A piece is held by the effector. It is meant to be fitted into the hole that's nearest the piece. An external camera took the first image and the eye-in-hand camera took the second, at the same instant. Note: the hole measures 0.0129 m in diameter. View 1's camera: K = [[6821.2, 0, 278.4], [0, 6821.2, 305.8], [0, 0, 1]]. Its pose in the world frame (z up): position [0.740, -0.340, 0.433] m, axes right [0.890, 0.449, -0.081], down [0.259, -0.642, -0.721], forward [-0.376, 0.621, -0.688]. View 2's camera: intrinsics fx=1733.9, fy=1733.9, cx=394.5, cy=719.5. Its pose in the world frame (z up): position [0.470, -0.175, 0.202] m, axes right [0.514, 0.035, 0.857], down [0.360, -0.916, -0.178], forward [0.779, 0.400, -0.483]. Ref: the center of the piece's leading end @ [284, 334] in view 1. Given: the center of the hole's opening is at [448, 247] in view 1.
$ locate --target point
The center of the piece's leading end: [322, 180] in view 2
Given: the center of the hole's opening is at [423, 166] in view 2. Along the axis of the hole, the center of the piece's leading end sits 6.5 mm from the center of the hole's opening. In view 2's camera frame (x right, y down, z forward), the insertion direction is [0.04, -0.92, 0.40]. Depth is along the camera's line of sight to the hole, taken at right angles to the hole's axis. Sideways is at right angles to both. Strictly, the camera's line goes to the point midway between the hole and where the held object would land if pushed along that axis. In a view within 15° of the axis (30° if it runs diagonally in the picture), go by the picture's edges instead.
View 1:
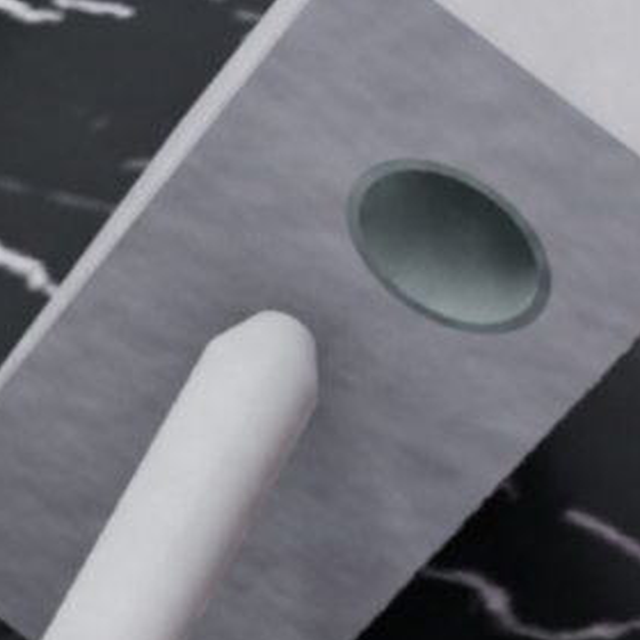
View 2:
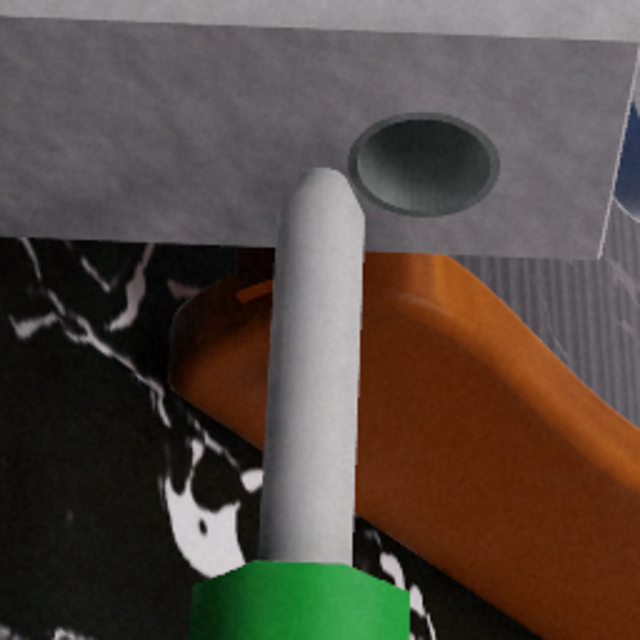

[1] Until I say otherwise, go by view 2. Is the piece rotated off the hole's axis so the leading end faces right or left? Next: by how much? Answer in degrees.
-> Left, 1°
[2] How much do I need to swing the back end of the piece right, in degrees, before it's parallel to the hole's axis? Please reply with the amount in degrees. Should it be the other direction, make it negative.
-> -1
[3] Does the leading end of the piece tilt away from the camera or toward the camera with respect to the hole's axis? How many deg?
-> Toward, 5°
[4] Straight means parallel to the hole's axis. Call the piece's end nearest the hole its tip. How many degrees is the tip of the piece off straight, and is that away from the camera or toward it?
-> 5°, toward the camera
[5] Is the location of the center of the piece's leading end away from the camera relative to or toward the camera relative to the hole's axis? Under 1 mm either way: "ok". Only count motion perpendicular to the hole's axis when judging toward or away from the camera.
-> Toward
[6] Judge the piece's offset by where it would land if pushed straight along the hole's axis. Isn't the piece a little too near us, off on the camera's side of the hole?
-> Yes
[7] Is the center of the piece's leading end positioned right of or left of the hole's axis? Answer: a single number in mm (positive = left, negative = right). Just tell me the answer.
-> 9
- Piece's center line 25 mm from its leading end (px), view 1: [132, 607]
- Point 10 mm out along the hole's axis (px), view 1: [380, 347]
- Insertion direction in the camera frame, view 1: [0.45, -0.64, 0.62]
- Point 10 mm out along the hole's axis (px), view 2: [420, 250]
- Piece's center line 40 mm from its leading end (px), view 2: [304, 577]
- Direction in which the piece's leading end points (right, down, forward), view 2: [0.03, -0.95, 0.33]
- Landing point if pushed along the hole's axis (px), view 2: [326, 126]
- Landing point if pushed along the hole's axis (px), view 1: [328, 270]
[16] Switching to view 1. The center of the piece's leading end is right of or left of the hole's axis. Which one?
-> Left
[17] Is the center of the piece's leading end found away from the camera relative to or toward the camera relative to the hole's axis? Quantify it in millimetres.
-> Away, 9 mm
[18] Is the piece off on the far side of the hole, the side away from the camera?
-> Yes
